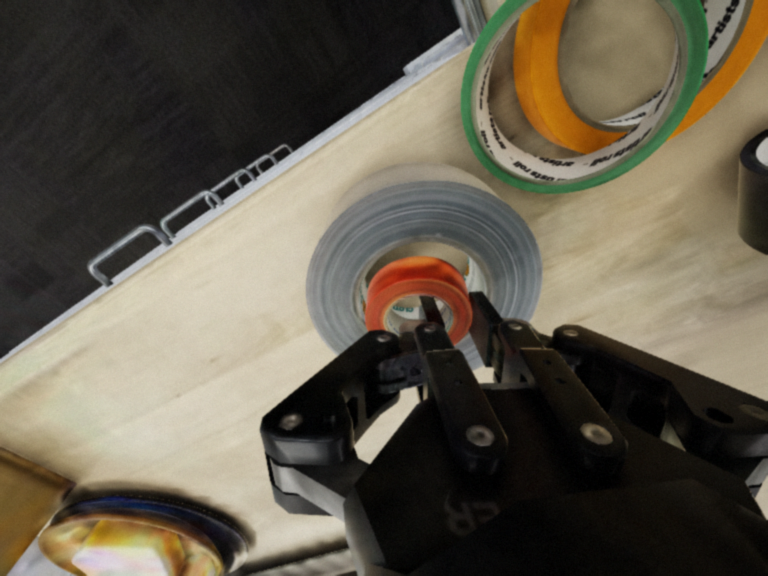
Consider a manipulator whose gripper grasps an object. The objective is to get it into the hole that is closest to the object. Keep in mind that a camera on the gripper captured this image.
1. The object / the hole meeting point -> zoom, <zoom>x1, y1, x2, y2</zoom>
<zoom>250, 140, 540, 430</zoom>
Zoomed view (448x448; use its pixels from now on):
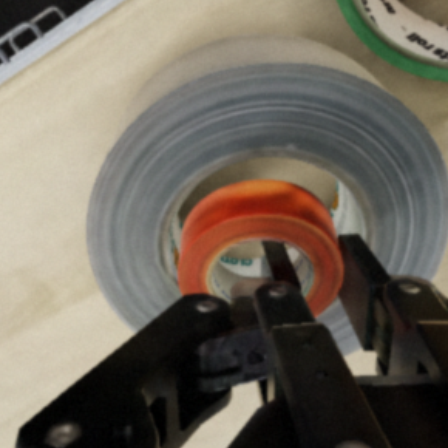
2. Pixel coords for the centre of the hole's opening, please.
[265, 247]
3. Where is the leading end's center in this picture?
[257, 243]
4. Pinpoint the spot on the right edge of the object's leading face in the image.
[335, 231]
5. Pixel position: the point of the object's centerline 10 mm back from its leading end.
[259, 261]
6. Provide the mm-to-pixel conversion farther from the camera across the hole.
2.1
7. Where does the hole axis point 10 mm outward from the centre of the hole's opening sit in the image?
[268, 263]
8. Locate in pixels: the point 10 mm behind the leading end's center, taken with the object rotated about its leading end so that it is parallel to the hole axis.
[260, 259]
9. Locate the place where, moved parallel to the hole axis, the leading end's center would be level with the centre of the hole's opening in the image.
[254, 225]
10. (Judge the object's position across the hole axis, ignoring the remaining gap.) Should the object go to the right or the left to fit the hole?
It should go to the right.
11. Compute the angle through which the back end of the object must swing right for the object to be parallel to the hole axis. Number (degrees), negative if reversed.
1
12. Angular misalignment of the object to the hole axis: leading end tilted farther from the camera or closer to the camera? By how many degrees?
5° closer
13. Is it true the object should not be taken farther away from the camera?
No
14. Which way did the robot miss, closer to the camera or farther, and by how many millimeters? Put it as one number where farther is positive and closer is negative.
-11.0 mm
